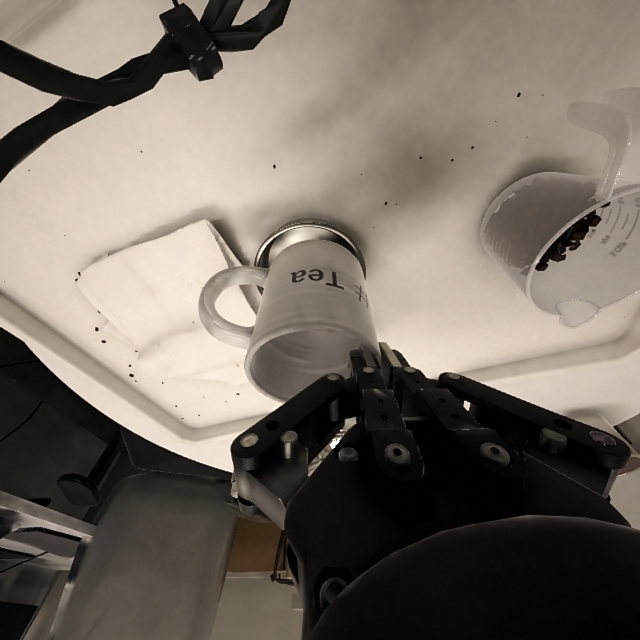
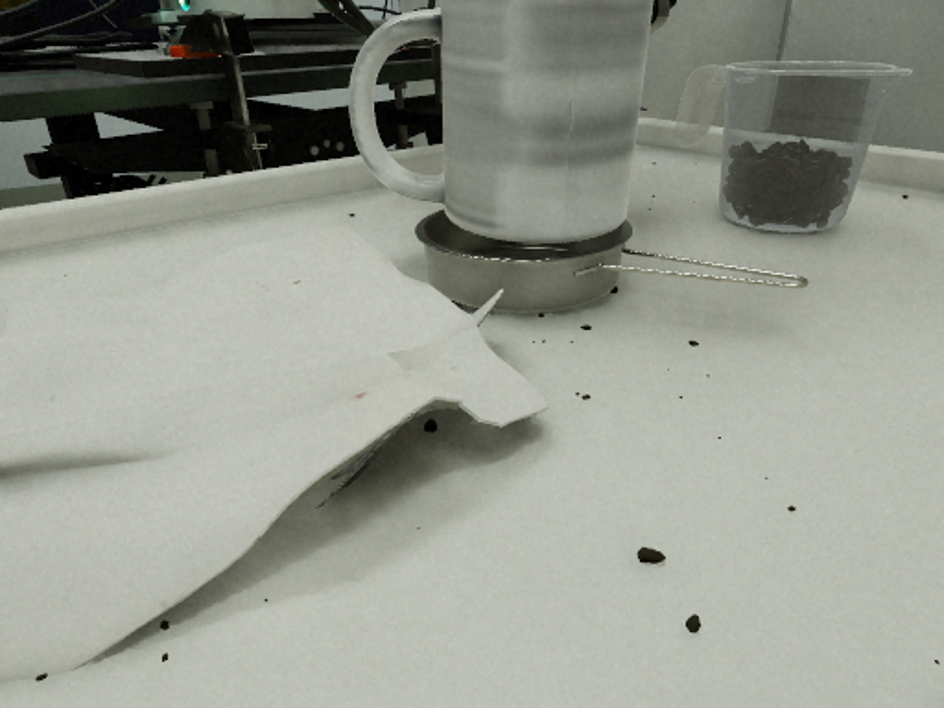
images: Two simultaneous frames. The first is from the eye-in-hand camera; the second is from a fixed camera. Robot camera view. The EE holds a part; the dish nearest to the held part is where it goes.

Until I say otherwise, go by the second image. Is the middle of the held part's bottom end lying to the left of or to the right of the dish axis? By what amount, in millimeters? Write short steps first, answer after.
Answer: Leading end at (534, 211), dish at (522, 224)
Gap along the axis ≈ 5.7 mm
Pushed straight in, it lands at (534, 224)
Its miss has a component of 11.5 px to the right
Scale that way ≈ 2.19 px/mm
Offset = 11.5 / 2.19 = 5.3 mm
Final answer: Right, 5.3 mm

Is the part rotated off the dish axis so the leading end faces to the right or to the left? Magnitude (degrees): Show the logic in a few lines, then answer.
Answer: Leading end at (534, 211)
50 mm back along its center line: (540, 95)
If it were straight, that would be at (537, 94)
The difference has a component of 3.4 px to the right
At about 2.4 px/mm, that's 3.4 / 2.4 = 1.4 mm
Its rear end leans asin(1.4 / 50) = 2° that way, so its leading end points to the left
Final answer: Left, 2°

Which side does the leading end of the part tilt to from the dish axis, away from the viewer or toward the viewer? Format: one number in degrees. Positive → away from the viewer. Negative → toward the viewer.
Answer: +4
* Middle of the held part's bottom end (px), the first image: (315, 282)
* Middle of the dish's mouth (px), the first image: (310, 278)
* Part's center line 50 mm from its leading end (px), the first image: (315, 323)
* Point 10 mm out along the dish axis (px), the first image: (309, 284)
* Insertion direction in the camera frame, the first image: [0.01, -0.63, 0.77]
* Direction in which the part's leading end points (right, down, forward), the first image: [0.00, -0.69, 0.73]
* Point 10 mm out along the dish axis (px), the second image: (522, 202)
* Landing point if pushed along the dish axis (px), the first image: (316, 279)
